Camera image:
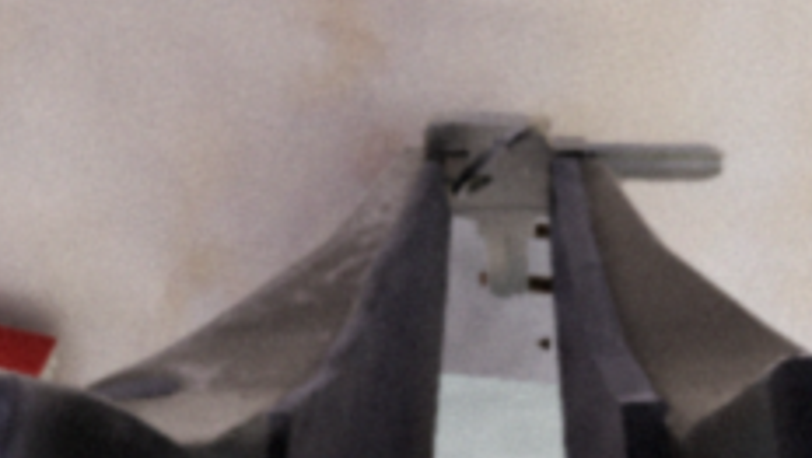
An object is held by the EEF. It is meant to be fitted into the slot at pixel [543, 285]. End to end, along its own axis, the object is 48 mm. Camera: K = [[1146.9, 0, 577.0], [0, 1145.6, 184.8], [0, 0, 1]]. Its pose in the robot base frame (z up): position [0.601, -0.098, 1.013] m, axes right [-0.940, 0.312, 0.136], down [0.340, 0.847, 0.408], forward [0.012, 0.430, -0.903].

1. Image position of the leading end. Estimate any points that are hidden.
(508, 294)

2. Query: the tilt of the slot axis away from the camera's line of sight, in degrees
39°

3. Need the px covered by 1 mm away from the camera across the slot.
4.7

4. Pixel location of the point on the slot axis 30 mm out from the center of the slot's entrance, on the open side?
(585, 164)

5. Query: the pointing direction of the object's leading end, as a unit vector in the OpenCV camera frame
[-0.03, 0.56, 0.83]

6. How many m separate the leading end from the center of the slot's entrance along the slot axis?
0.010 m

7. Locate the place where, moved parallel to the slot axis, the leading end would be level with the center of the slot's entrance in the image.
(497, 332)

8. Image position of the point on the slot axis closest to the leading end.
(556, 247)

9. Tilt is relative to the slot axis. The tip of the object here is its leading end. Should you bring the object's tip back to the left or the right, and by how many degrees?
The left, 9°

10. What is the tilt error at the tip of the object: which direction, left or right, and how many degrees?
Right, 9°

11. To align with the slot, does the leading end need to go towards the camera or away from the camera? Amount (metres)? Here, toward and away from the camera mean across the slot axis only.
Away, 0.012 m

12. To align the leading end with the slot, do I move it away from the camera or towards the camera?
Away

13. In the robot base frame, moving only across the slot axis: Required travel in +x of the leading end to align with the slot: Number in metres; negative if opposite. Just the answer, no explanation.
-0.009

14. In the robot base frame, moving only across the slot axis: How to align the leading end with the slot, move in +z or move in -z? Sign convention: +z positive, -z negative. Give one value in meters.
-0.009

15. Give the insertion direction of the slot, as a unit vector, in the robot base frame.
[0.44, 0.80, -0.41]

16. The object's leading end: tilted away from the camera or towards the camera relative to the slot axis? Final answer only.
Away

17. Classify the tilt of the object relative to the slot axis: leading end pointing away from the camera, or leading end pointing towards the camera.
Away

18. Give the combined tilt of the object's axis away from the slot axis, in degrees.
14°

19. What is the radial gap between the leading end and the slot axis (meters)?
0.013 m
